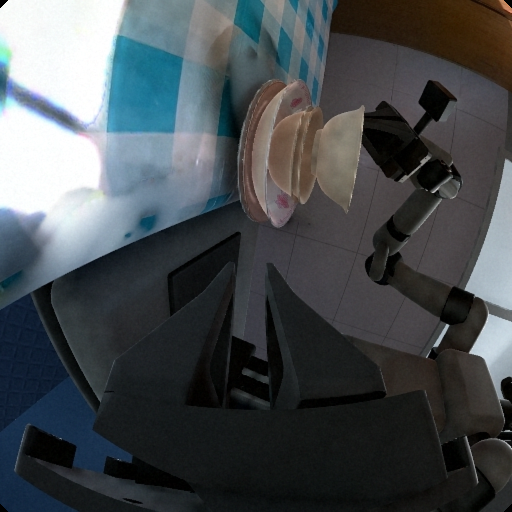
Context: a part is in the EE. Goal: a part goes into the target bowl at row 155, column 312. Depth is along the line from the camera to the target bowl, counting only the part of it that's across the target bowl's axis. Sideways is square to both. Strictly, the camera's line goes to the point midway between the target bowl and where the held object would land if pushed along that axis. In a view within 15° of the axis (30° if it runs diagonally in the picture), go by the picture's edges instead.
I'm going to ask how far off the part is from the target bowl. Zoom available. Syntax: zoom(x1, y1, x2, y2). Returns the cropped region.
zoom(140, 10, 370, 240)
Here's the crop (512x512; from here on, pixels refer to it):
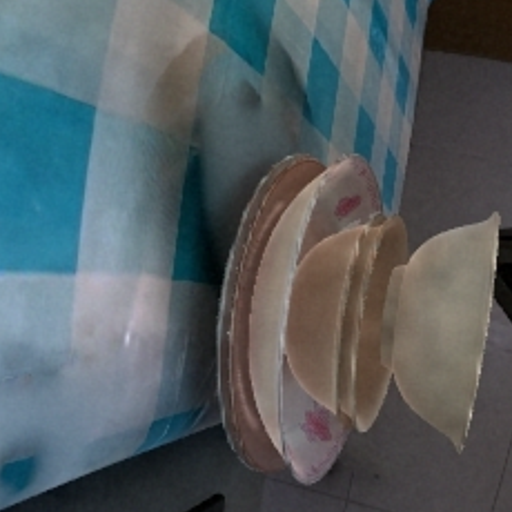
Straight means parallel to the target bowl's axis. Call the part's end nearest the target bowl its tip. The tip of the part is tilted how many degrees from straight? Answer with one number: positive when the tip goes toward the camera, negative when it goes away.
+3°
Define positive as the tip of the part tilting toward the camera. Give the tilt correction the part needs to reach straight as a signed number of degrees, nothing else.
-3
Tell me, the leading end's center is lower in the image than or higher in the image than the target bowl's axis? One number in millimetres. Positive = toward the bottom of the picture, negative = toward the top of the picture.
-3.9
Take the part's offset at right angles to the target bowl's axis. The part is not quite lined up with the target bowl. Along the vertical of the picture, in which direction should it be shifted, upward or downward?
Downward
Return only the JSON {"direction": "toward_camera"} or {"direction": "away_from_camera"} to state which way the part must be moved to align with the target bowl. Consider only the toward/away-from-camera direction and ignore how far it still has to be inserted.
{"direction": "away_from_camera"}
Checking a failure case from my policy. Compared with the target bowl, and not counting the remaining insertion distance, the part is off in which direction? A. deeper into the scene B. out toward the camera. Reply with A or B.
B
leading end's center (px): (390, 316)
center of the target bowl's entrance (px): (384, 323)
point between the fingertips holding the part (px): (470, 246)
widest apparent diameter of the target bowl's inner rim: 204 px
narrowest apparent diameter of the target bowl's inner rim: 40 px
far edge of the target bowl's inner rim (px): (400, 325)
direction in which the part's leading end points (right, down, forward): [-0.93, -0.23, 0.29]
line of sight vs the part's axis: 82 deg
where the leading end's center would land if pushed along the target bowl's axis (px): (377, 313)
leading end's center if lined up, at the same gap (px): (396, 325)
